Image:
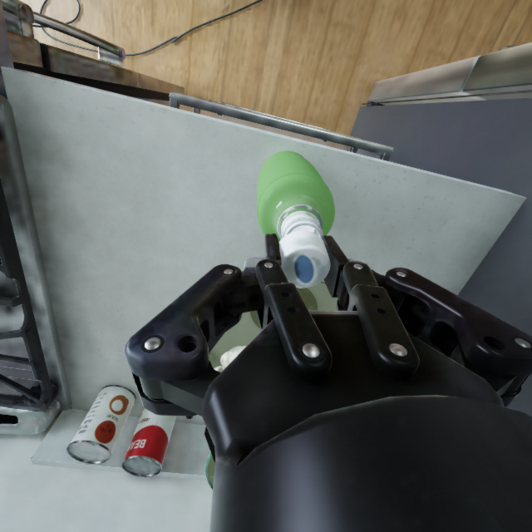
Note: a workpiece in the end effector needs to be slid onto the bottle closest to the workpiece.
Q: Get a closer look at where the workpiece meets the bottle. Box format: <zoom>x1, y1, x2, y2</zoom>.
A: <zoom>240, 190, 340, 290</zoom>
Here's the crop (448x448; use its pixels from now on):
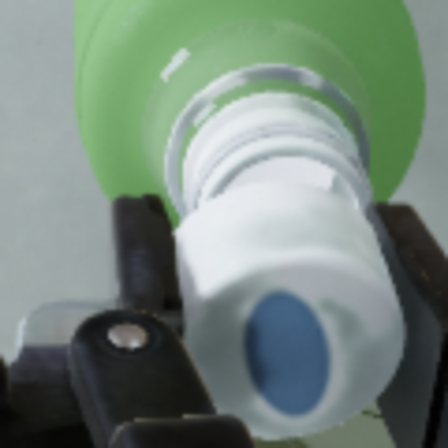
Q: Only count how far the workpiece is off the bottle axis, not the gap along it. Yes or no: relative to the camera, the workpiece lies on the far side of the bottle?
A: No
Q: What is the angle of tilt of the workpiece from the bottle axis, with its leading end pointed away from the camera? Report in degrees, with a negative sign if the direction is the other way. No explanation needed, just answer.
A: -9
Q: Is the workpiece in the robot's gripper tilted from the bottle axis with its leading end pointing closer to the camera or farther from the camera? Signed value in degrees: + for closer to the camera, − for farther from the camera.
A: 9
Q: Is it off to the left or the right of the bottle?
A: left
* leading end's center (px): [268, 276]
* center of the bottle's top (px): [285, 227]
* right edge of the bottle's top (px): [371, 202]
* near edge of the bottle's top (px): [263, 148]
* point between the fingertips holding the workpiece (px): [255, 264]
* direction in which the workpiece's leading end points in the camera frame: [-0.04, -0.62, 0.78]
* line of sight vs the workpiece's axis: 37°
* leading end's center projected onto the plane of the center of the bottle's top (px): [253, 217]
